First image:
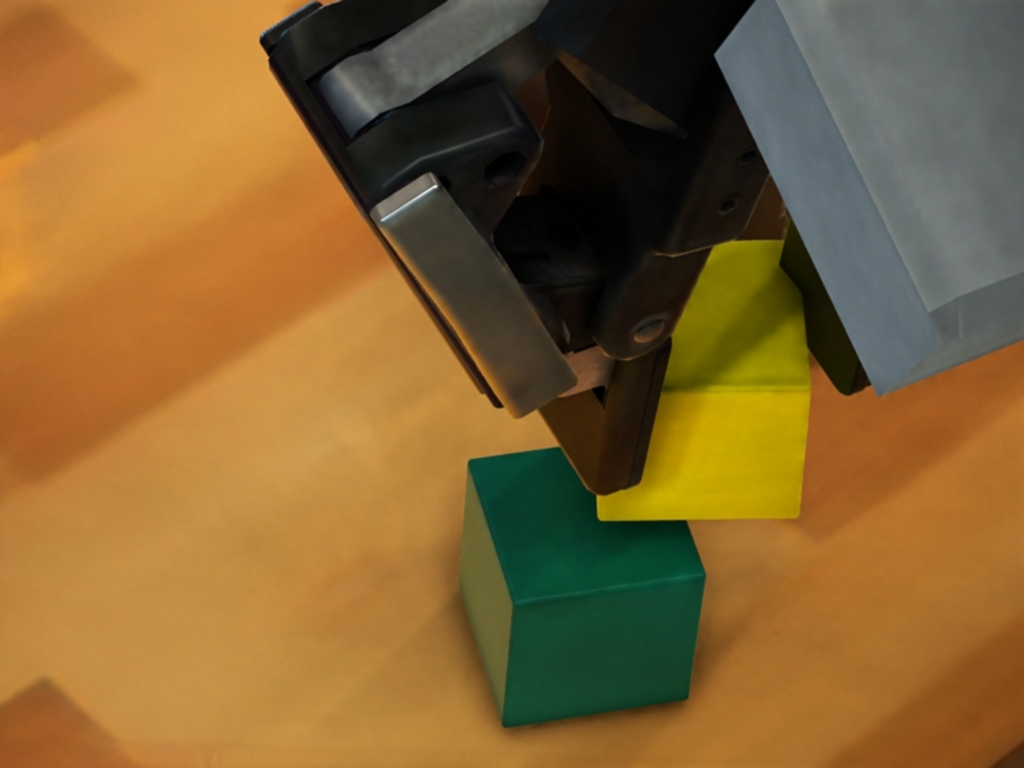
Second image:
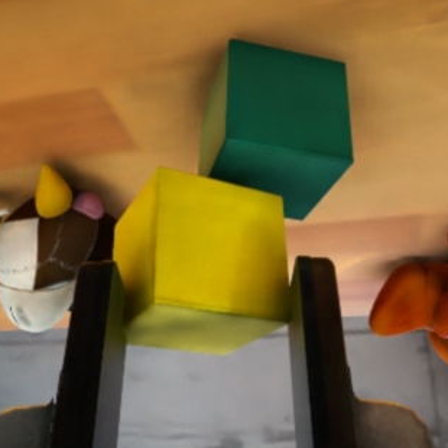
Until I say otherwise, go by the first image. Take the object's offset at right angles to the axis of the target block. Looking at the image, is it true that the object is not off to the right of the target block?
No
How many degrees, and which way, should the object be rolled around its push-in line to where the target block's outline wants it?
12° counterclockwise.
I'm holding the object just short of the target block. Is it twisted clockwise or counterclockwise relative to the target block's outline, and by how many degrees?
Clockwise, 12 degrees.
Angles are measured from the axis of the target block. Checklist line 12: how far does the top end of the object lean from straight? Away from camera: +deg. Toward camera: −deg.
-2°
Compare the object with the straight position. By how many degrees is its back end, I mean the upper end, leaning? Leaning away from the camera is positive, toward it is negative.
-2°
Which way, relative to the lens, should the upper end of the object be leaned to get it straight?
Away from the lens
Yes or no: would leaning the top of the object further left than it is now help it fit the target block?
no
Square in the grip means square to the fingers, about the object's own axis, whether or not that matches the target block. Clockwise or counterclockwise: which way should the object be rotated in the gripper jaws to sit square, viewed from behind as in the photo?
Counterclockwise
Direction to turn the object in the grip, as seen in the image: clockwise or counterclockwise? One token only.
counterclockwise
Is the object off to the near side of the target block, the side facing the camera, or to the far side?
far
